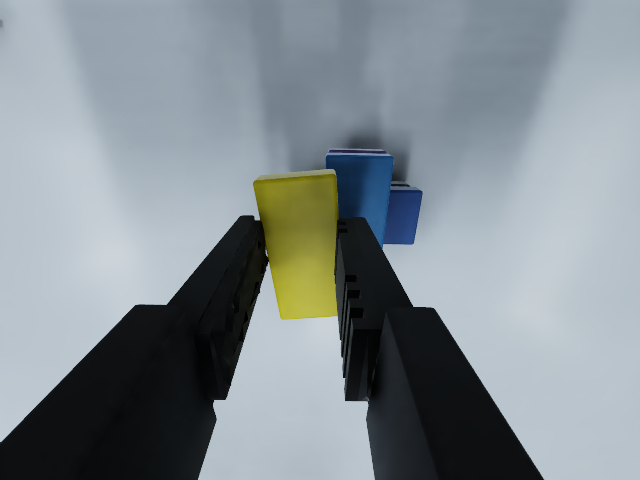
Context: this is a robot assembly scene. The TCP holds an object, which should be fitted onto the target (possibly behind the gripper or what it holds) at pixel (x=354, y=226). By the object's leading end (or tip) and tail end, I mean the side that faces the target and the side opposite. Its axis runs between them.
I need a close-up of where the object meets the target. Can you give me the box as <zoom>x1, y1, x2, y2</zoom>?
<zoom>140, 90, 470, 420</zoom>
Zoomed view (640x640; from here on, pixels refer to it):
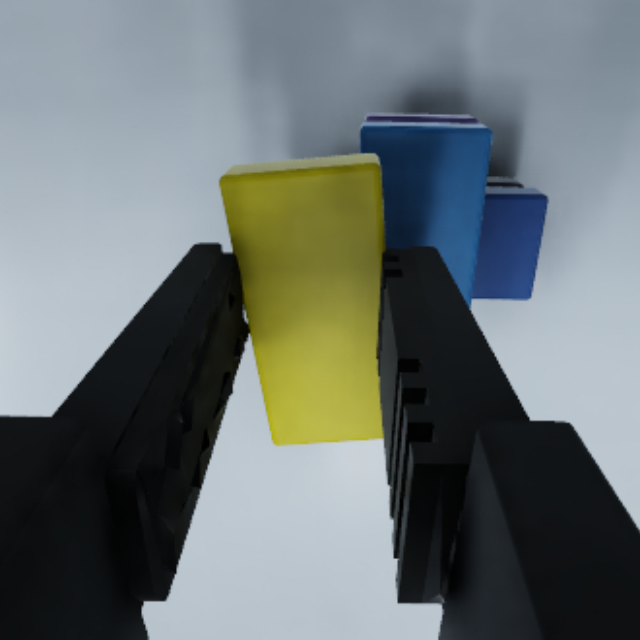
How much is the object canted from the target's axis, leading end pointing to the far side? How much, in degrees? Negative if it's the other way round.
-3
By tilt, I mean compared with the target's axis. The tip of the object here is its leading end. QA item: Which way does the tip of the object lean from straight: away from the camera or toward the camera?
The tip leans 3° toward the camera.
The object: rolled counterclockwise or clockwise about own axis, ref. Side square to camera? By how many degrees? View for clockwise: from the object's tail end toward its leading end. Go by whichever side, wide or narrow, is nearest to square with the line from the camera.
counterclockwise, 12°
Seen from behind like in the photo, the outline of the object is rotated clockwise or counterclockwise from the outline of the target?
counterclockwise
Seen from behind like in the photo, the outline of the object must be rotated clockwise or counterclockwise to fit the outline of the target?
clockwise
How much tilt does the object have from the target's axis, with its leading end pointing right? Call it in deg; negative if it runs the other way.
-1
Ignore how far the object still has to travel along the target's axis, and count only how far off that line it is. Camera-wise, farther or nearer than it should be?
Farther
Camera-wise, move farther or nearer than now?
Nearer
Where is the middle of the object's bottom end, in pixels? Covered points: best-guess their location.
(321, 303)
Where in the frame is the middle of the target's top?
(416, 264)
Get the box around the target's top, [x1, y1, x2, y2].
[352, 124, 496, 378]
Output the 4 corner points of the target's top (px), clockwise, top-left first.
(358, 124), (496, 127), (463, 378), (352, 375)
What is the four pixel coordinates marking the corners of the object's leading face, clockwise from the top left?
(227, 164), (378, 150), (394, 411), (277, 419)
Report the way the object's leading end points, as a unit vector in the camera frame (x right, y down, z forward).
[0.00, -0.46, 0.89]
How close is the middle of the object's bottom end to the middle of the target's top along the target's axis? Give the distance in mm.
9.6 mm
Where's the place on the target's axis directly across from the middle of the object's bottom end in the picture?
(423, 289)
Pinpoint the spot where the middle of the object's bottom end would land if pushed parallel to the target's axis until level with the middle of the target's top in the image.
(325, 277)
